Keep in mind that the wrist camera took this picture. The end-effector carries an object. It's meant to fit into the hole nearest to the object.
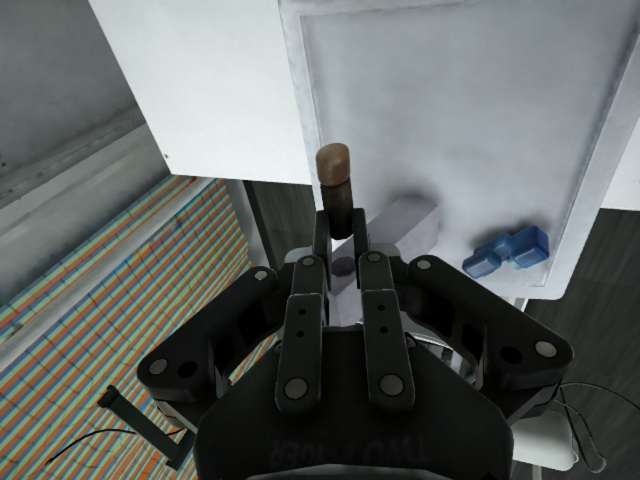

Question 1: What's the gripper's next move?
Shift the object 2.3 mm to the left and 1.7 mm toward the viewer. Then guide it straight in.
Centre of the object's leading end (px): x=342, y=233
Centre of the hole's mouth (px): x=343, y=266
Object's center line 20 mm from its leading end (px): x=337, y=200
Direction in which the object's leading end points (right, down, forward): [0.15, 0.76, 0.63]
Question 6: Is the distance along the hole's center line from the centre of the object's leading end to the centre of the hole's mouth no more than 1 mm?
No
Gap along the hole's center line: 22.0 mm
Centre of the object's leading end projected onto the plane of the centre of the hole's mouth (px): x=347, y=263
